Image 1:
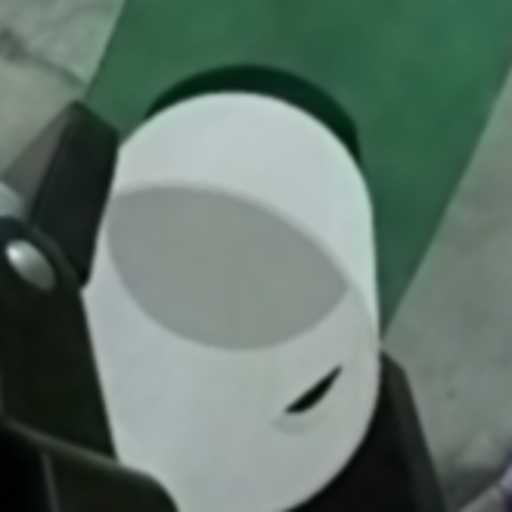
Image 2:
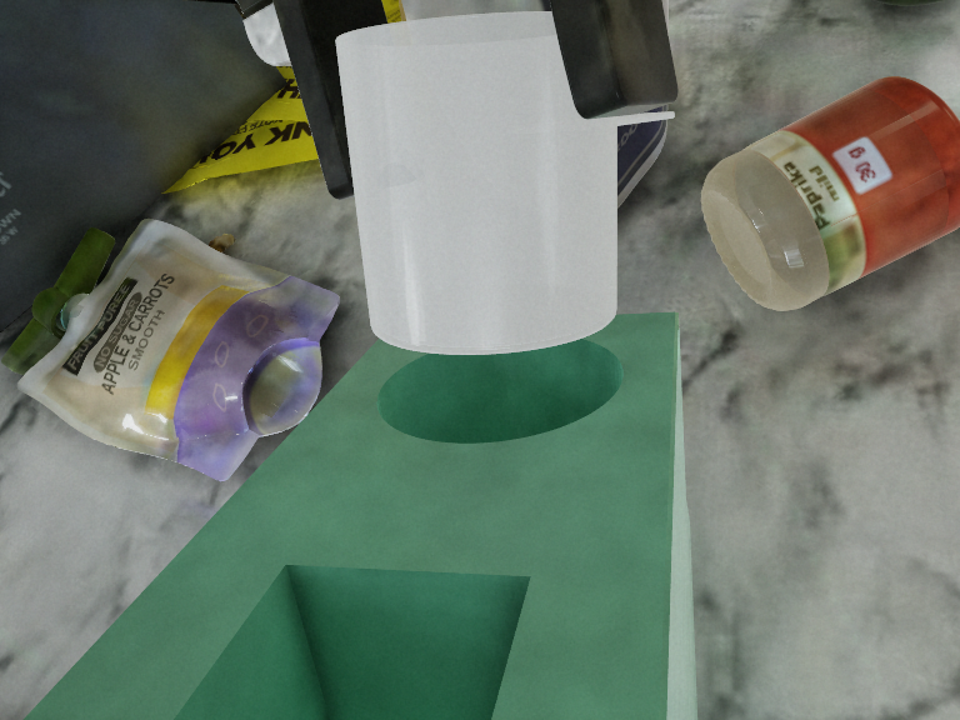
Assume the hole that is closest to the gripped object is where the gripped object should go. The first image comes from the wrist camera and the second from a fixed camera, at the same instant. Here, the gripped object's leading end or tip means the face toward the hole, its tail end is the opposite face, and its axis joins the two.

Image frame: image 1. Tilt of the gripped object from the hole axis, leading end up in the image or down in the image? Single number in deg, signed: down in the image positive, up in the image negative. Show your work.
Leading end at (234, 227)
30 mm back along its center line: (206, 303)
If it were straight, that would be at (224, 289)
The difference has a component of 14.9 px down in the image
At about 7.02 px/mm, that's 14.9 / 7.02 = 2.1 mm
Its tail end leans asin(2.1 / 30) = 4° that way, so its leading end points up in the image
So: -4

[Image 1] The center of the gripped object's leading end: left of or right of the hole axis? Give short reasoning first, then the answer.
Leading end at (234, 227), hole at (242, 199)
Gap along the axis ≈ 11.5 mm
Pushed straight in, it lands at (237, 209)
Its miss has a component of 5.0 px left
Scale that way ≈ 5.72 px/mm
Offset = 5.0 / 5.72 = 0.9 mm
So: left

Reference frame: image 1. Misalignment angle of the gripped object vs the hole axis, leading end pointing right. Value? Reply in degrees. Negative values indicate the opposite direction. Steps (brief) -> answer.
Leading end at (234, 227)
30 mm back along its center line: (206, 303)
If it were straight, that would be at (224, 289)
The difference has a component of 18.4 px left
At about 7.52 px/mm, that's 18.4 / 7.52 = 2.4 mm
Its tail end leans asin(2.4 / 30) = 5° that way, so its leading end points right
So: 5

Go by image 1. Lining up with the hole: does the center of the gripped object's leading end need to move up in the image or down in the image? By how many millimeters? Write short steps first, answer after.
Leading end at (234, 227), hole at (242, 199)
Gap along the axis ≈ 11.5 mm
Pushed straight in, it lands at (237, 209)
Its miss has a component of 9.8 px down in the image
Scale that way ≈ 5.55 px/mm
Offset = 9.8 / 5.55 = 1.8 mm
So: up, 1.8 mm

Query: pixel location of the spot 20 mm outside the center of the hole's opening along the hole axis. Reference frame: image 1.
(237, 231)

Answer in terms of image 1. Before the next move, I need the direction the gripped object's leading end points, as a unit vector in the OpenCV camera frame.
[0.19, -0.14, 0.97]

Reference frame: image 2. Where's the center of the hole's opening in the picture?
(498, 380)

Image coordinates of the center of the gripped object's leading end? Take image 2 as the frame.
(493, 319)

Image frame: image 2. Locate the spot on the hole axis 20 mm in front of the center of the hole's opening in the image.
(484, 278)

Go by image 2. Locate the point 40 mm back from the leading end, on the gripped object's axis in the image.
(478, 88)

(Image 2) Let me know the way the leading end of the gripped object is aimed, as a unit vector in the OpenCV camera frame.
[0.07, 0.95, 0.31]

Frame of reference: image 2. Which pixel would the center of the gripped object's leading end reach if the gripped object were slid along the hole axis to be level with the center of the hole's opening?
(501, 376)

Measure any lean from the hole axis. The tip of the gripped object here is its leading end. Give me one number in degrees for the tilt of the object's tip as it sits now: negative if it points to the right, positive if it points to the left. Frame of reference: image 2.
+4°

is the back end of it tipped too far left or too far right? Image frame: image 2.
right
